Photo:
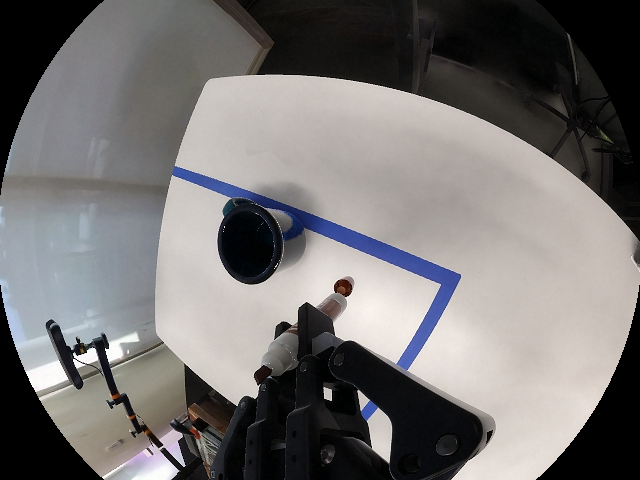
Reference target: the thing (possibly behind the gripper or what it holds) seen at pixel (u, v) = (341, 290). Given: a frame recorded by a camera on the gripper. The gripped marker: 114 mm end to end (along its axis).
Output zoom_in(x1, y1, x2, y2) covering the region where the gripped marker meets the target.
zoom_in(280, 230, 380, 330)
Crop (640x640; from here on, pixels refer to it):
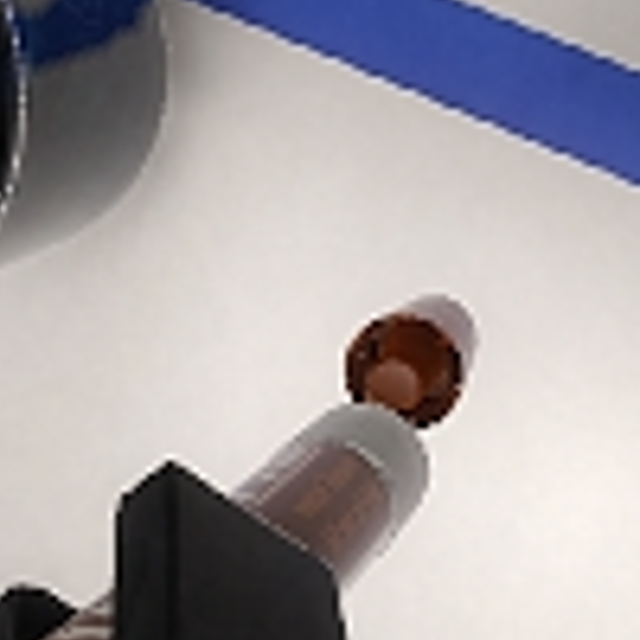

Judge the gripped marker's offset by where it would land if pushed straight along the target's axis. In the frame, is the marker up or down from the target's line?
It's down from the line in the frame.

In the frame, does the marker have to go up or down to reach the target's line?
It has to go up in the frame.

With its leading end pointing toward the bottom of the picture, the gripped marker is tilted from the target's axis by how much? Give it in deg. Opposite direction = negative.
2

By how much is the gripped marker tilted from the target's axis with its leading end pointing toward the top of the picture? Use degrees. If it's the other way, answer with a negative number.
-2

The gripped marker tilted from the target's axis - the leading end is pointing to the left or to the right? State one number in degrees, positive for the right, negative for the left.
2
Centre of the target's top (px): (394, 384)
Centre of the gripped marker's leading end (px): (364, 466)
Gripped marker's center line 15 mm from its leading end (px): (329, 503)
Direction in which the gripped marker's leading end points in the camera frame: [0.35, -0.03, 0.93]
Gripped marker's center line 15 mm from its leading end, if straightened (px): (333, 506)
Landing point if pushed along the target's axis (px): (408, 411)
